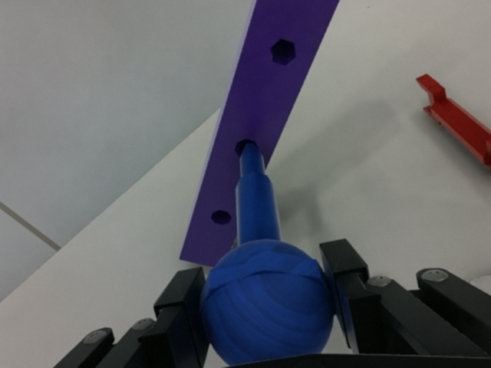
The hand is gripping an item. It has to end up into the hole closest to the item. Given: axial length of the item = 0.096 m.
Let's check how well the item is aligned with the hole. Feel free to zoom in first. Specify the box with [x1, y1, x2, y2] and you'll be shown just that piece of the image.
[180, 100, 290, 210]
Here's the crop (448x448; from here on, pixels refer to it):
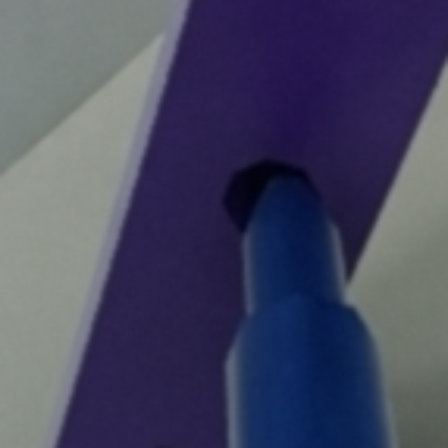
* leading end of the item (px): (285,191)
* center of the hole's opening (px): (271,201)
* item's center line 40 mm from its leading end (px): (311,436)
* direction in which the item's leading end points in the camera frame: [-0.04, -0.60, 0.80]
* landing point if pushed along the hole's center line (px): (287,169)
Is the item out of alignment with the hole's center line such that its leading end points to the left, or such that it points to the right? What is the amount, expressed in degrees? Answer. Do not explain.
left, 5°
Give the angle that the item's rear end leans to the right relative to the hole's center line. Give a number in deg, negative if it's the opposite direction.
5
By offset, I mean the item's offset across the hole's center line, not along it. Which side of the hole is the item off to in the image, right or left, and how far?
Right, 1 mm
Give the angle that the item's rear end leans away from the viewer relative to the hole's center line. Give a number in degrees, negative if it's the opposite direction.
-2
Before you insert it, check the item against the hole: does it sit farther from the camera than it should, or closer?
Closer
